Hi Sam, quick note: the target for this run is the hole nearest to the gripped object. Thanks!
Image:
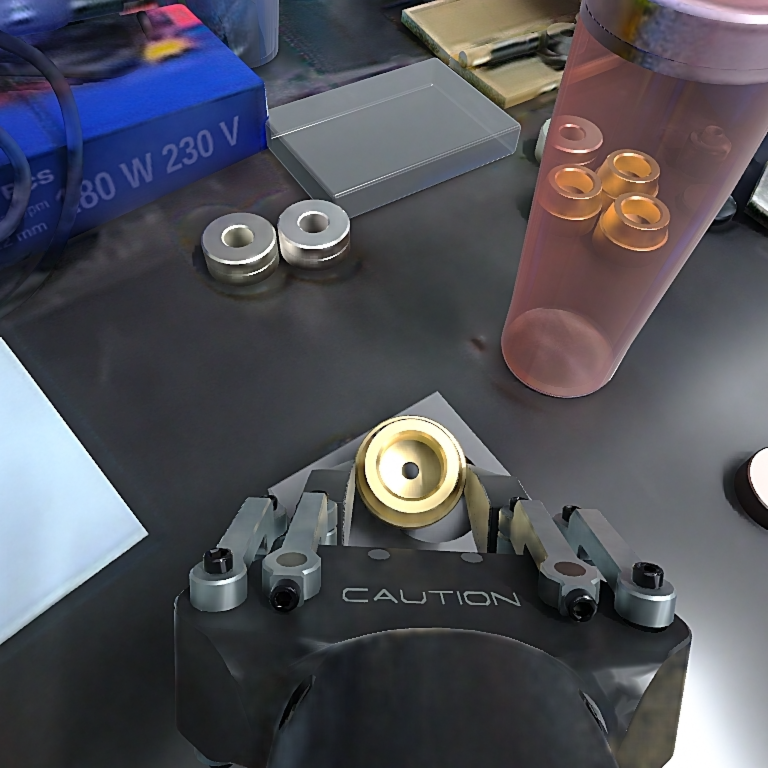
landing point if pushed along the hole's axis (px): (407, 485)

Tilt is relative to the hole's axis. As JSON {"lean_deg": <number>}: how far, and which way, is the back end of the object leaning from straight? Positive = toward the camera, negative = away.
{"lean_deg": 18}

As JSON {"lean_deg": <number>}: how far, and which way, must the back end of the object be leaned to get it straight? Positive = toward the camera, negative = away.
{"lean_deg": -18}
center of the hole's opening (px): (433, 491)
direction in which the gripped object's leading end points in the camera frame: [0.00, 0.27, 0.96]
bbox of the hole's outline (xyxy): [380, 444, 486, 542]
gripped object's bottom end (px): (408, 475)
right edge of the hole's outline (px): (486, 502)

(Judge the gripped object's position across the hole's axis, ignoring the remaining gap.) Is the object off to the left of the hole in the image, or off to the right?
It's off to the left.

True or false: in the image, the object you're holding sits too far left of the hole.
True
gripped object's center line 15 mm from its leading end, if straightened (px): (411, 457)
